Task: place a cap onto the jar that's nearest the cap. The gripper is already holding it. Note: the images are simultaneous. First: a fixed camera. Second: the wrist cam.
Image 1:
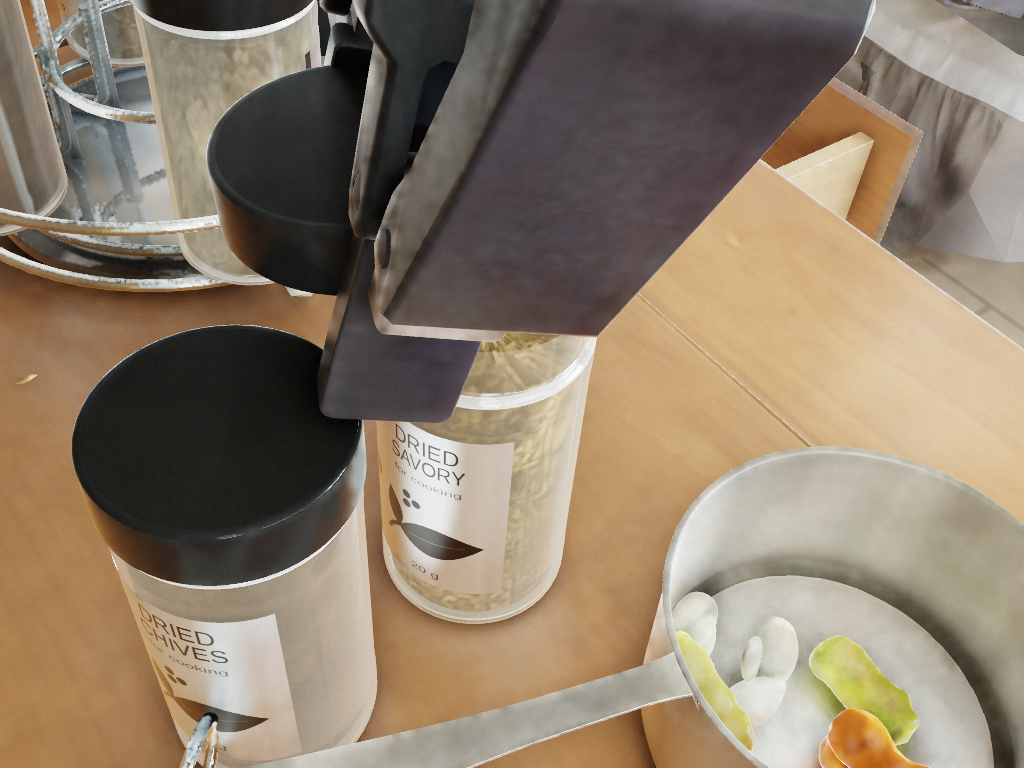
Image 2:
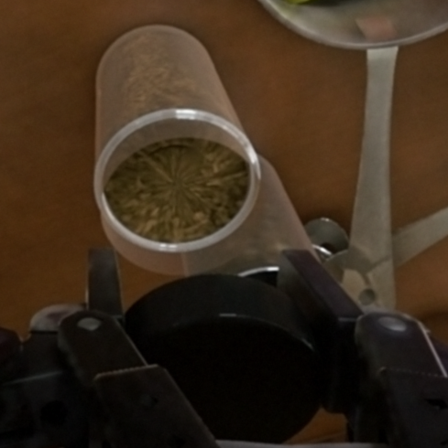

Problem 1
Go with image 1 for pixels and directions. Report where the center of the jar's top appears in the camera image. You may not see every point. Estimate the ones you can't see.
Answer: (484, 317)
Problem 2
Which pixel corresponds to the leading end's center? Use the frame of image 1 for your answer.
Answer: (360, 203)
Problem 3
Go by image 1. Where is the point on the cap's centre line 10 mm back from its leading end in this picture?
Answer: (354, 151)
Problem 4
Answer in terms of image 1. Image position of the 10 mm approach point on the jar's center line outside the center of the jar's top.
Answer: (486, 278)
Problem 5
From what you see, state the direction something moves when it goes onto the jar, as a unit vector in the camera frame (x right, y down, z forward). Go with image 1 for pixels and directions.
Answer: [-0.06, 0.68, 0.73]
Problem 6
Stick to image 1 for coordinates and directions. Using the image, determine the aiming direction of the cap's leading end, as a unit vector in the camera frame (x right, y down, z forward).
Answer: [-0.01, 0.68, 0.73]
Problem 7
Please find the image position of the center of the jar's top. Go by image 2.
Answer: (177, 187)
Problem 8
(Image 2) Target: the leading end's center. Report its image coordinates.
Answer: (210, 348)
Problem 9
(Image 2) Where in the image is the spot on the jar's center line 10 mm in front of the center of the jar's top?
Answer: (181, 208)
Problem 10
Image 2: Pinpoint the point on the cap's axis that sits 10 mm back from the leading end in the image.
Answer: (216, 384)
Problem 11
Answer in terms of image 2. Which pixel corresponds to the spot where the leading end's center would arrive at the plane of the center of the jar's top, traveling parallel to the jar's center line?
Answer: (191, 258)
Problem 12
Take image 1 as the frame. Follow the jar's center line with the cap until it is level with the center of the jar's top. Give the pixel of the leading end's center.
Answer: (369, 348)
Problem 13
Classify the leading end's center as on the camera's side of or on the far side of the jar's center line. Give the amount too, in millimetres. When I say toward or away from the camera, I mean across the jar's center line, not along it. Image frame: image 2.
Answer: far side, 23 mm
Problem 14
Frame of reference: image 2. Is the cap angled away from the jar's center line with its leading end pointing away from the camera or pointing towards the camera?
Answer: towards
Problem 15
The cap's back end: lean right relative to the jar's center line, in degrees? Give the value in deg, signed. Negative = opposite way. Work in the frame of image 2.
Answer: -1
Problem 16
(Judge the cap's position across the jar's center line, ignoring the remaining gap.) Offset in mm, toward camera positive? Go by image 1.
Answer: 8 mm
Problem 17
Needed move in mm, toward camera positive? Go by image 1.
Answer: -8 mm
